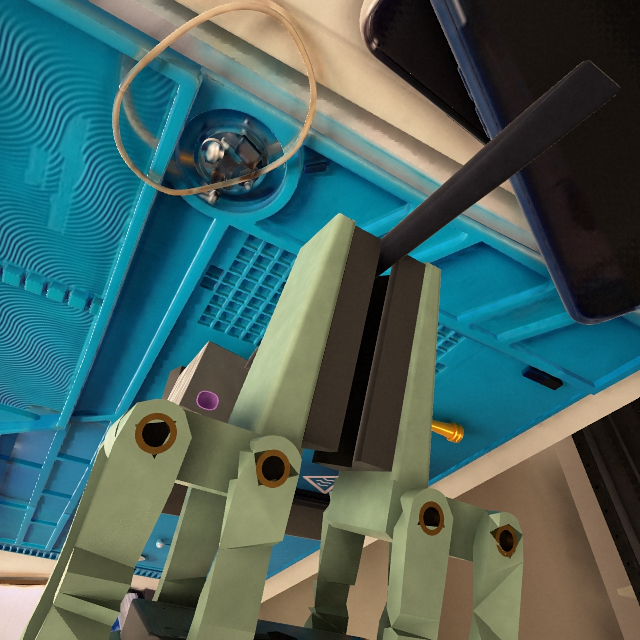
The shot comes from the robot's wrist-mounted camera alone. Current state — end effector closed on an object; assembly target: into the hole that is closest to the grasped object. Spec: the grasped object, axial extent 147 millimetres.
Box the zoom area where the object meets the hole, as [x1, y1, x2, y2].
[180, 340, 280, 440]
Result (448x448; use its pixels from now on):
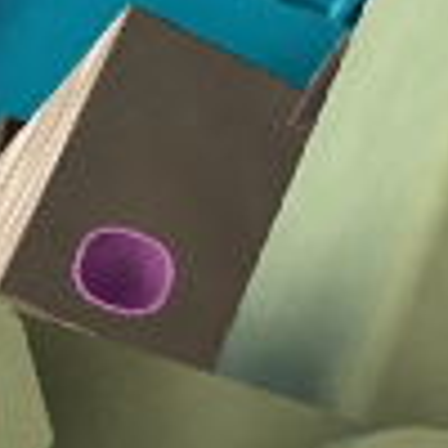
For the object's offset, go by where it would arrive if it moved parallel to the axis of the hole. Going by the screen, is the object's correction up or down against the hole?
The correction is down on the screen.
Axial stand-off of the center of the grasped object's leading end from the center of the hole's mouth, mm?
31 mm
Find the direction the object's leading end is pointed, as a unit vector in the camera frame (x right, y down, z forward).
[-0.48, 0.37, 0.79]
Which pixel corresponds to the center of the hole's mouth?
[123, 270]
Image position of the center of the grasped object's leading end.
[292, 127]
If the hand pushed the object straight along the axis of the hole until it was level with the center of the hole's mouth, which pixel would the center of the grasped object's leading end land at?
[177, 224]
